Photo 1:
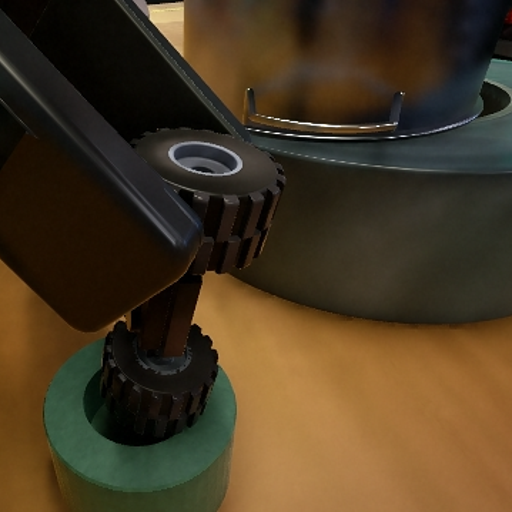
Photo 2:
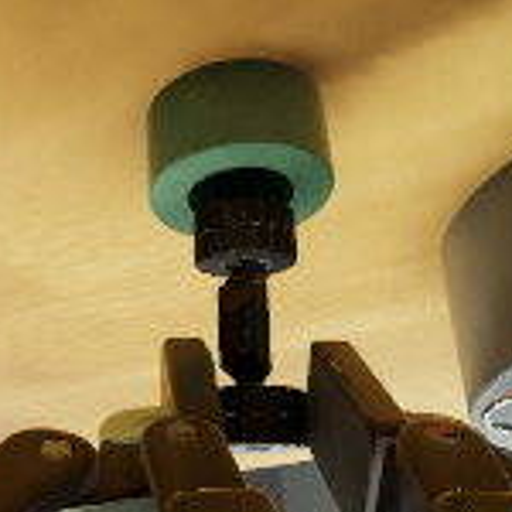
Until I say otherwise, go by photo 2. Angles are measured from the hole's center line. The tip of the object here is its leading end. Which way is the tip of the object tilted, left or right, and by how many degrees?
Right, 2 degrees
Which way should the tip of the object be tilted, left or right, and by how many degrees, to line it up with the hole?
Left, 2 degrees
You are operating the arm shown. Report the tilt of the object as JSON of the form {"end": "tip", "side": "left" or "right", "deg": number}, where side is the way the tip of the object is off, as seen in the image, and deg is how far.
{"end": "tip", "side": "right", "deg": 2}
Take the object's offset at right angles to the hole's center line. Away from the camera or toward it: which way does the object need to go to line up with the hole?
toward
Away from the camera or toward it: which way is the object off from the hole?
away
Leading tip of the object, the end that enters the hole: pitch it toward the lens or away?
Away
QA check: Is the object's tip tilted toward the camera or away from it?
The tip is tilted 10° toward the camera.
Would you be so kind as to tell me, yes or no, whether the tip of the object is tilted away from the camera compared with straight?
No
